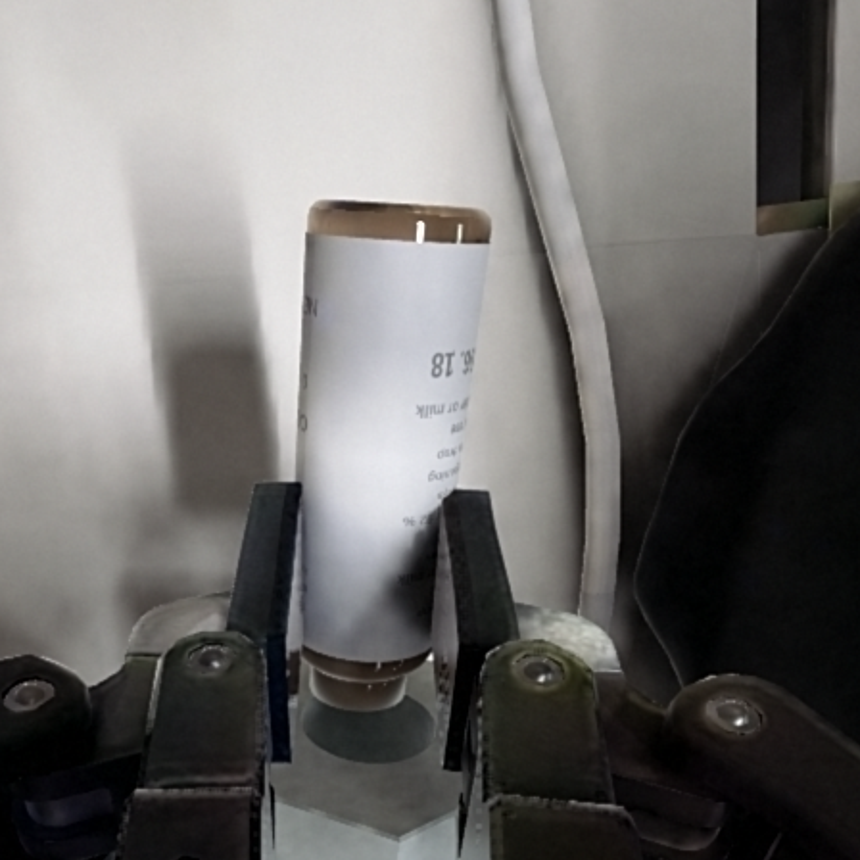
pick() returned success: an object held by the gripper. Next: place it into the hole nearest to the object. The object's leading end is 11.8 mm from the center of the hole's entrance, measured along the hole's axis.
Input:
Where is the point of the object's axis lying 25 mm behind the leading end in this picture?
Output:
(370, 544)
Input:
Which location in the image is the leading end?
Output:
(357, 687)
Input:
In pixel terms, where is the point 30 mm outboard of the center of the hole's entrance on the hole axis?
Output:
(385, 571)
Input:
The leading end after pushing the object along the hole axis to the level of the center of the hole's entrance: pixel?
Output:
(351, 743)
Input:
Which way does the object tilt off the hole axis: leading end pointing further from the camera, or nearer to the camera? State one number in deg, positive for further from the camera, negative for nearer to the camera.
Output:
-4
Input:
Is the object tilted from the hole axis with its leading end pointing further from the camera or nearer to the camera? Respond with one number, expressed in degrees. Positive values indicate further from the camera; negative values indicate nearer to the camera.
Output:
-4
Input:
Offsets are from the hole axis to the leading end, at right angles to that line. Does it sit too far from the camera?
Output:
No.
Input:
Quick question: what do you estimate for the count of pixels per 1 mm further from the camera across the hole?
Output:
3.1
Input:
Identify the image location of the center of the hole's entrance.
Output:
(368, 721)
